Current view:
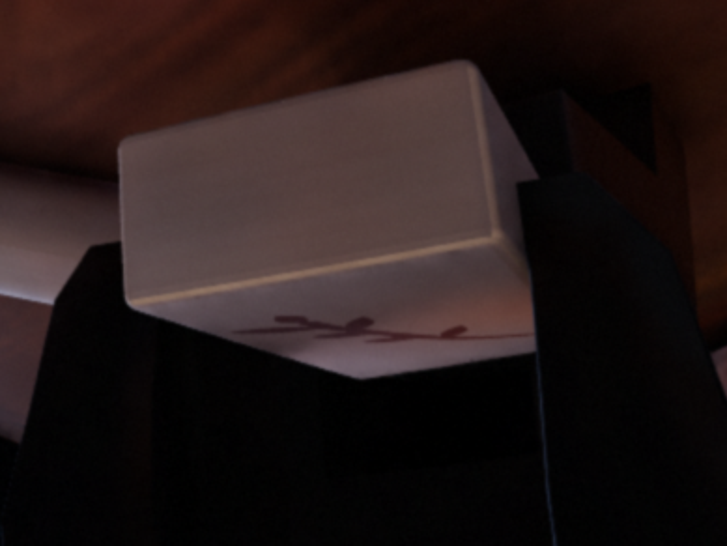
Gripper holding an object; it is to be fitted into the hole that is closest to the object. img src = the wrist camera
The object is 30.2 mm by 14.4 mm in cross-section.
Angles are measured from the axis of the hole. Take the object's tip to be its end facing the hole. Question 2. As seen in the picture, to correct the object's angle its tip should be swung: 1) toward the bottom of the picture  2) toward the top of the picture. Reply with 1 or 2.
2
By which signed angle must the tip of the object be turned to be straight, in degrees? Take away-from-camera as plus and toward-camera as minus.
-13°
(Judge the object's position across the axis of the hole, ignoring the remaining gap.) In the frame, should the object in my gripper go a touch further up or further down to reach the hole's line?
down
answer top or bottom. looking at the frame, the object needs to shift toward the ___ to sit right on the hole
bottom
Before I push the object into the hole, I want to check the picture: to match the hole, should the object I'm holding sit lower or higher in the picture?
lower
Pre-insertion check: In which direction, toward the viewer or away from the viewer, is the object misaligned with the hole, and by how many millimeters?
Toward the viewer, 6 mm
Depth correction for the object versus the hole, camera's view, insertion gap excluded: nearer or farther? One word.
farther
